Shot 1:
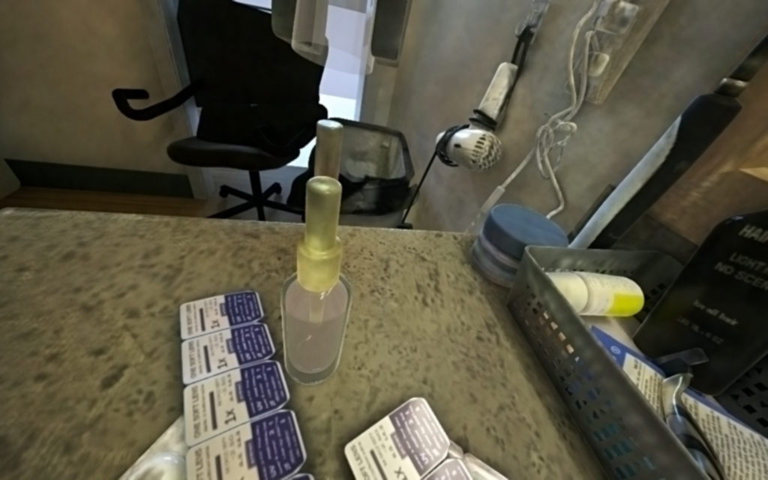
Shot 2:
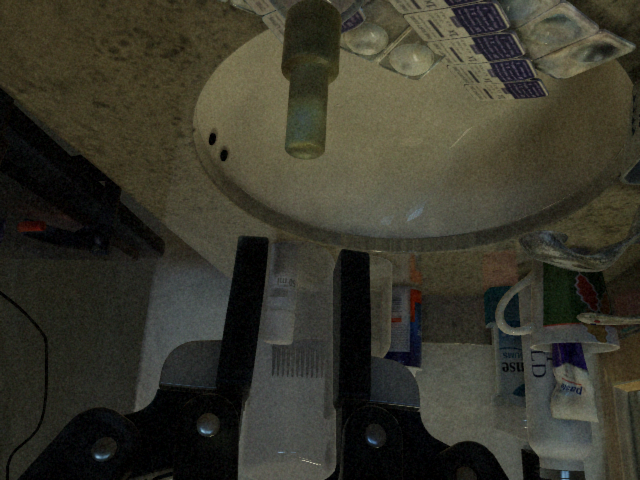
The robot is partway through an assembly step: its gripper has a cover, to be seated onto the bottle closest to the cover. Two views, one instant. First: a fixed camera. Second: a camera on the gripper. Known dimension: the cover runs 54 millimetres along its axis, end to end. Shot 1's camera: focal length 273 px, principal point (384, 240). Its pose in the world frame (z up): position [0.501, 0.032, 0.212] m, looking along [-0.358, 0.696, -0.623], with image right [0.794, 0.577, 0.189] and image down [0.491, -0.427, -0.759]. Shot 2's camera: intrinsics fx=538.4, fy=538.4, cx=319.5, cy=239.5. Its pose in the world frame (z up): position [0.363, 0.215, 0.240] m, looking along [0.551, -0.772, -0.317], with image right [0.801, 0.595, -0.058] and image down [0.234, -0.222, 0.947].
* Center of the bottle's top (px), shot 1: (324, 183)
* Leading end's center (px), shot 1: (333, 60)
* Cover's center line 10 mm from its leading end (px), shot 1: (339, 16)
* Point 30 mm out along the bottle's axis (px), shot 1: (330, 86)
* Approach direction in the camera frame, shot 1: [-0.19, 0.76, 0.62]
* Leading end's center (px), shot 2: (295, 264)
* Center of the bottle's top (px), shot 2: (304, 152)
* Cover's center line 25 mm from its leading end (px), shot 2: (292, 346)
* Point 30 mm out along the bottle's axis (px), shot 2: (297, 247)
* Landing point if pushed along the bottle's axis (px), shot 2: (304, 147)
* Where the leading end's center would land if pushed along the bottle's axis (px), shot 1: (325, 179)
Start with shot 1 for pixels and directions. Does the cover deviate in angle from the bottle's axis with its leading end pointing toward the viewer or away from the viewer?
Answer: Toward
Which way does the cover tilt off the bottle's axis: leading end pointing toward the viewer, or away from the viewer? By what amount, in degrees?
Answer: 20.7° toward
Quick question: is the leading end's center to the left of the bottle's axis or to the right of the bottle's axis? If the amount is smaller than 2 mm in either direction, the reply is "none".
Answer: none
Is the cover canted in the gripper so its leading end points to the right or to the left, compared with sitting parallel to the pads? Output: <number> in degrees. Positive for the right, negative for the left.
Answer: -1.4
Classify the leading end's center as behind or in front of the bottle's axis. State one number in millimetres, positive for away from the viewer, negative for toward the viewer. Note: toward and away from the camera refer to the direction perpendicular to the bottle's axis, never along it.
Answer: 2.6
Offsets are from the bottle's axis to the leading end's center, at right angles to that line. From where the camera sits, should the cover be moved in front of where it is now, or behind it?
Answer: in front
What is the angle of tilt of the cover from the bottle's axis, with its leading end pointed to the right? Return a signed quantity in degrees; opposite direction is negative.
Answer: -5.6
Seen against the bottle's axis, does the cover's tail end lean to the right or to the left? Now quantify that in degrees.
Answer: 5.6° right
